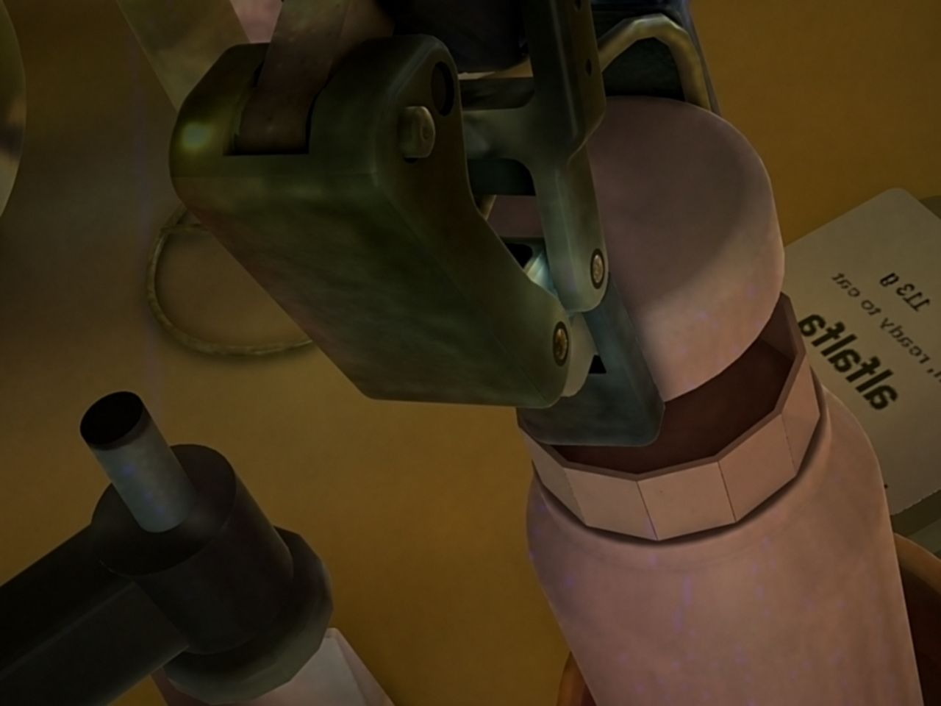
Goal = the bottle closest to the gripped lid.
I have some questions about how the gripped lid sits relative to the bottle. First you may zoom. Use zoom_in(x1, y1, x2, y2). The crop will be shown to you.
zoom_in(420, 186, 940, 706)
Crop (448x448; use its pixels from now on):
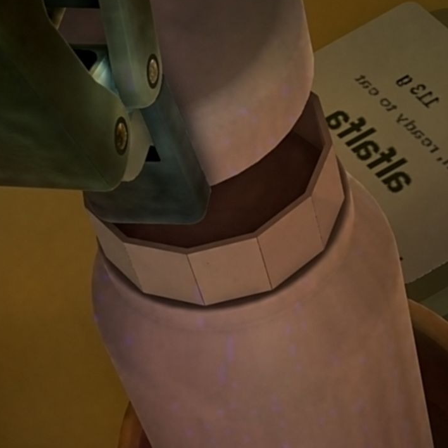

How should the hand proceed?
Swing the gripped lid's back end 4° away from the camera, pivoting on its leading end. Shift the gripped lid 2.0 mm right and 11.5 mm toward the camera. Then push it straight on.

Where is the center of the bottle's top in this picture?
(201, 151)

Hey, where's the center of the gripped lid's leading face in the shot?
(169, 82)

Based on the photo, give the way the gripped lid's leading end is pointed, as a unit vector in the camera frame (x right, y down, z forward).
[0.28, 0.61, 0.74]

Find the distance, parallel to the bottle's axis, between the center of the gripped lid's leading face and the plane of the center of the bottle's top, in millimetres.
10.6 mm

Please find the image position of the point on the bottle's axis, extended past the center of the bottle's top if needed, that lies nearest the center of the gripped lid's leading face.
(190, 116)

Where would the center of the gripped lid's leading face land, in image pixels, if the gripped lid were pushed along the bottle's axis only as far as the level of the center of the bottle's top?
(180, 116)
